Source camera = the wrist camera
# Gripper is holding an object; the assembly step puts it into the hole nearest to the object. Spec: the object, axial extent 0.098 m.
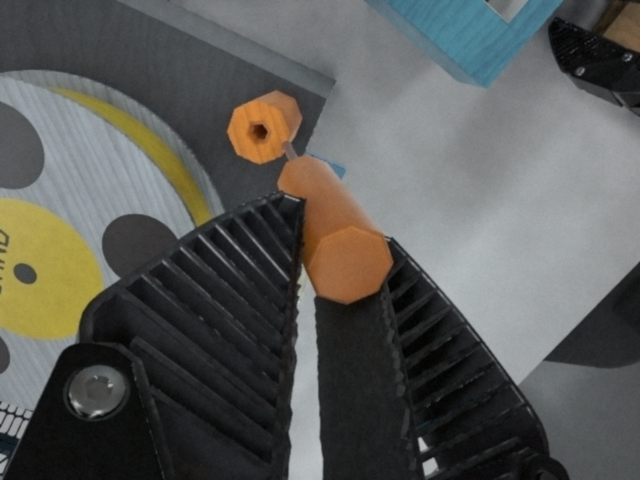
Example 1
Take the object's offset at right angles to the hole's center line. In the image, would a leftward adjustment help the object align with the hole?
Yes
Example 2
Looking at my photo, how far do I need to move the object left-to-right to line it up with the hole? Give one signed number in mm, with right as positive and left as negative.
-10.6 mm
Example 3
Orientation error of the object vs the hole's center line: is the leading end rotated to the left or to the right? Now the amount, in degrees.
Left, 14°
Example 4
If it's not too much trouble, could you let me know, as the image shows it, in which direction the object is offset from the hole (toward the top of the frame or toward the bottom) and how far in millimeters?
Toward the bottom of the frame, 3.8 mm
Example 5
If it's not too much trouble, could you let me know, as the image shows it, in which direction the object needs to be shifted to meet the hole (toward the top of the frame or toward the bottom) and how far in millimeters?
Toward the top of the frame, 3.8 mm
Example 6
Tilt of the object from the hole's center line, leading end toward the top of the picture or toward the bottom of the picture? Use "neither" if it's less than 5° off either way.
neither
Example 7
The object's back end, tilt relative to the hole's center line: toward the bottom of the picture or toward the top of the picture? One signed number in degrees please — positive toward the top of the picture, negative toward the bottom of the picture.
-1
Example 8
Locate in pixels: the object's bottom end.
x=286, y=145
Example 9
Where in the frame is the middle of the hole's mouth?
x=258, y=132
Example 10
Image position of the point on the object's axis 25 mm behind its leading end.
x=294, y=161
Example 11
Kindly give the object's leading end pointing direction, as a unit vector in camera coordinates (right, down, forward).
[-0.18, -0.40, 0.90]
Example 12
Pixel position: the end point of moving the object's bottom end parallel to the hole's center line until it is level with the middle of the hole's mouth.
x=287, y=143
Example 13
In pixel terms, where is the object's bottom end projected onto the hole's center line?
x=257, y=134
